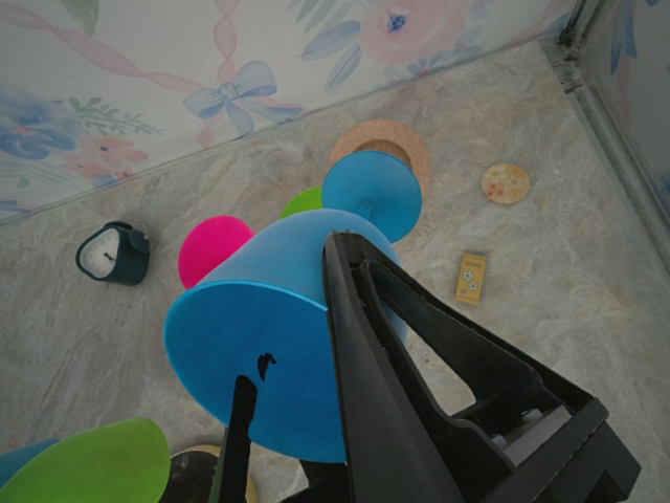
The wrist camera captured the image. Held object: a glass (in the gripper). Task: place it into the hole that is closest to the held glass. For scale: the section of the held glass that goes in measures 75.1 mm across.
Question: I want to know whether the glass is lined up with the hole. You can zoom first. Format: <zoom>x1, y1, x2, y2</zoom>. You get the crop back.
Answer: <zoom>170, 90, 530, 450</zoom>
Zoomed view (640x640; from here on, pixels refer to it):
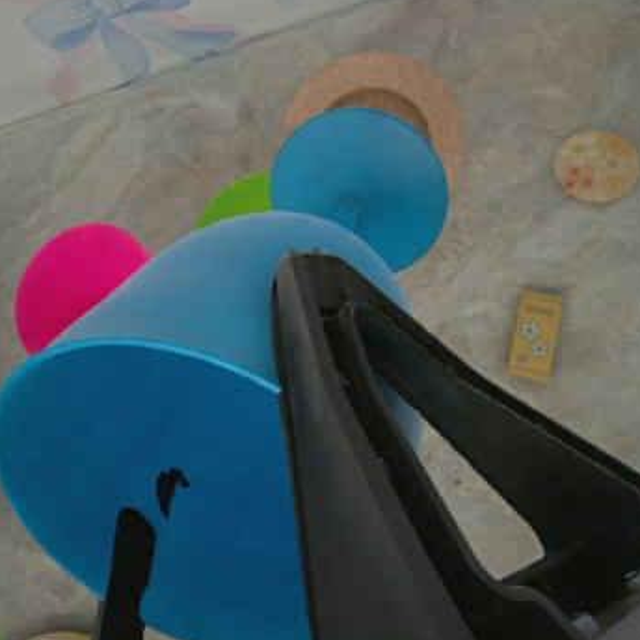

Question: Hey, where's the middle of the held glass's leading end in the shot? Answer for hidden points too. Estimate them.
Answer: (356, 198)

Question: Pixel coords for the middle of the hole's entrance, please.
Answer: (370, 150)

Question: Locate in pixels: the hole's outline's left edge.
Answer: (310, 149)

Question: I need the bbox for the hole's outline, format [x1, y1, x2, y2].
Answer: [310, 87, 431, 209]

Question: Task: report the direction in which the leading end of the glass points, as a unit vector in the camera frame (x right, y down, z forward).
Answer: [0.28, -0.48, 0.83]

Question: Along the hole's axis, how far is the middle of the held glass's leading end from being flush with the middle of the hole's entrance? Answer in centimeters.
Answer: Can't tell exactly when looking along the axis: roughly 14.40 to 18.50 cm. A side view would settle it.

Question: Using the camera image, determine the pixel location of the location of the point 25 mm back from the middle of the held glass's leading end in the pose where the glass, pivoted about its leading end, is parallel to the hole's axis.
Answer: (354, 213)

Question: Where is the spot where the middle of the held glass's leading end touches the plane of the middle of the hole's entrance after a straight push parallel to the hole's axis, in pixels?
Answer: (361, 145)

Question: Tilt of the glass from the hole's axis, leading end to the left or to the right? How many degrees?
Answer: right, 10°

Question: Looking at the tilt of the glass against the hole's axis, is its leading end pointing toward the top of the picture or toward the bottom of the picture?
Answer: up

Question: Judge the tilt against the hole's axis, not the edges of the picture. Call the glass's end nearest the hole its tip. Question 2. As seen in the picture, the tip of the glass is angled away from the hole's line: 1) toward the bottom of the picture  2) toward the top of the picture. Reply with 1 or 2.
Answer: 2
